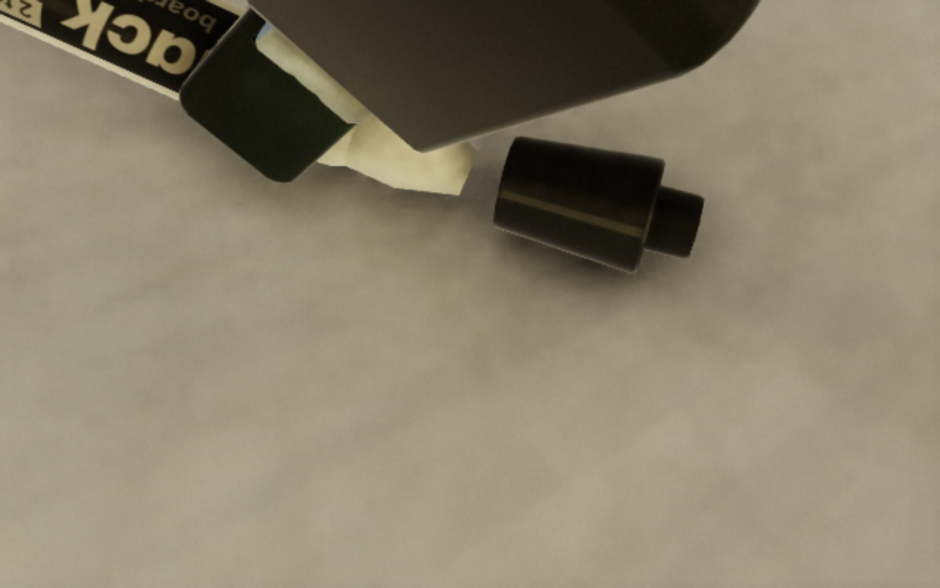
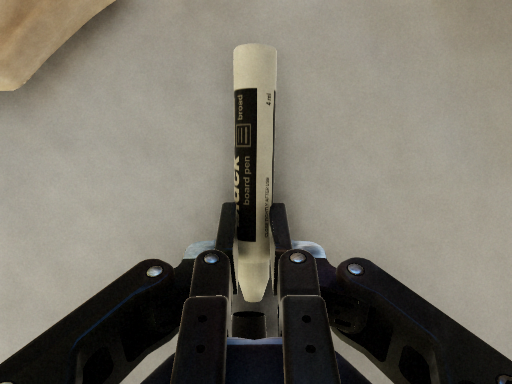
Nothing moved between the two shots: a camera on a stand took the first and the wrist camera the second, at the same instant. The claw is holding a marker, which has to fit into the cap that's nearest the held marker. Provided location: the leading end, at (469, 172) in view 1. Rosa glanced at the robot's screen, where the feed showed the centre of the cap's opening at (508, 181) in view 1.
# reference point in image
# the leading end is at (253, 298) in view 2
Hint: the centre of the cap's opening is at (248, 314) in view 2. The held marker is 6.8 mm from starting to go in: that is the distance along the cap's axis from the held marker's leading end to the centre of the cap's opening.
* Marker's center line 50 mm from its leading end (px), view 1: (181, 41)
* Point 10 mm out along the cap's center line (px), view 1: (447, 167)
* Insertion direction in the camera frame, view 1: [0.96, 0.25, -0.13]
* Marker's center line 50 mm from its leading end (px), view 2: (254, 189)
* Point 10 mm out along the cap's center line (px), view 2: (248, 292)
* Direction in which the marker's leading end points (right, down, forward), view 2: [-0.01, 0.99, 0.10]
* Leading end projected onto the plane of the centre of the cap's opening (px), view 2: (252, 314)
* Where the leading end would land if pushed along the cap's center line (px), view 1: (509, 182)
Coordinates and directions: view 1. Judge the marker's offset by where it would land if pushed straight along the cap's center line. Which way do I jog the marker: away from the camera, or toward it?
toward
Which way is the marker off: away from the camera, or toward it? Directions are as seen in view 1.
away
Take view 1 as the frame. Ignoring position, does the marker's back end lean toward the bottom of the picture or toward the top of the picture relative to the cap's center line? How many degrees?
Up, 11°
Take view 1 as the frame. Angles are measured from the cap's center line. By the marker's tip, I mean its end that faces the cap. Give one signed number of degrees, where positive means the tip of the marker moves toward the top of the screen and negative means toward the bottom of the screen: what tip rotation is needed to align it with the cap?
11
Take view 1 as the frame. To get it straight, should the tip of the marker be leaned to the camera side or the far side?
Lean it 9° to the camera side.
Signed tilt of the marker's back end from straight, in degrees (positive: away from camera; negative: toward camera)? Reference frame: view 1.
-9°
